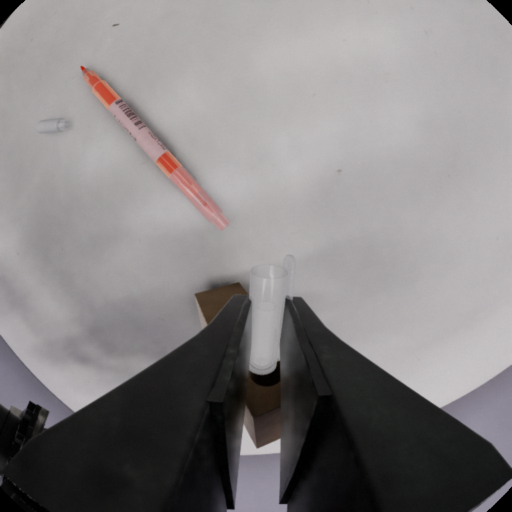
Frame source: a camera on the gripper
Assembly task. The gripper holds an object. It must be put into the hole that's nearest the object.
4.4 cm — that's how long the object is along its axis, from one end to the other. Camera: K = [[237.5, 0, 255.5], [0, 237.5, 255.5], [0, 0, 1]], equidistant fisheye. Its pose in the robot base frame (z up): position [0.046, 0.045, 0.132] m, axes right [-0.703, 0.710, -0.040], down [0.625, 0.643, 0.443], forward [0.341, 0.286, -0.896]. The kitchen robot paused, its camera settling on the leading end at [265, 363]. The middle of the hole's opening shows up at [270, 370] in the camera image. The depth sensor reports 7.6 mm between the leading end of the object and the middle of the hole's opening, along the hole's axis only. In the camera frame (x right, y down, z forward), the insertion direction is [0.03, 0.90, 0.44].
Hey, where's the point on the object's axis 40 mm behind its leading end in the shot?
[274, 269]
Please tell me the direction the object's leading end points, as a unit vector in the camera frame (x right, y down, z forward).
[-0.05, 0.95, 0.31]
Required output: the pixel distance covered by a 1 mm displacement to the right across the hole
2.4
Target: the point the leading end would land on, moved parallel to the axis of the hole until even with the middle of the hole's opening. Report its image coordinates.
[265, 374]
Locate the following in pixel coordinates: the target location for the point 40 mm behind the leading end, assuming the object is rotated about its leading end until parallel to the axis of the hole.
[263, 277]
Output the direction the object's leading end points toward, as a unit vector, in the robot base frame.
[0.73, 0.66, 0.15]
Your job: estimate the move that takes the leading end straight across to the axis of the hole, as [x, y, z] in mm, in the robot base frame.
[-1.6, 1.5, -2.0]
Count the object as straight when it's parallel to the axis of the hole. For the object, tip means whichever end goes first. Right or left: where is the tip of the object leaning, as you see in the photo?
left
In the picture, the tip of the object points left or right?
left
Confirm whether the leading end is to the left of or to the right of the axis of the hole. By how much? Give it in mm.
Left, 2.2 mm
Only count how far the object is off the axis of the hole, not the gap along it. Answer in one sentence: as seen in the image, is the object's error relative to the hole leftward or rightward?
Its error is leftward.
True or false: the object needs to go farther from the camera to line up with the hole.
True
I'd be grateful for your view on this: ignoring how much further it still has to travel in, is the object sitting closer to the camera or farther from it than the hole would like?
closer
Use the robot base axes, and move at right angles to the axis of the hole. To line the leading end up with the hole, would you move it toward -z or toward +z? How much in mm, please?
-z, 2.0 mm
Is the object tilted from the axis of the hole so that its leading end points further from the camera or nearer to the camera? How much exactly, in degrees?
Nearer, 8°
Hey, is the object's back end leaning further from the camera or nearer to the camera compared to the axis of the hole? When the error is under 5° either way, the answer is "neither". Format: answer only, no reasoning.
Further
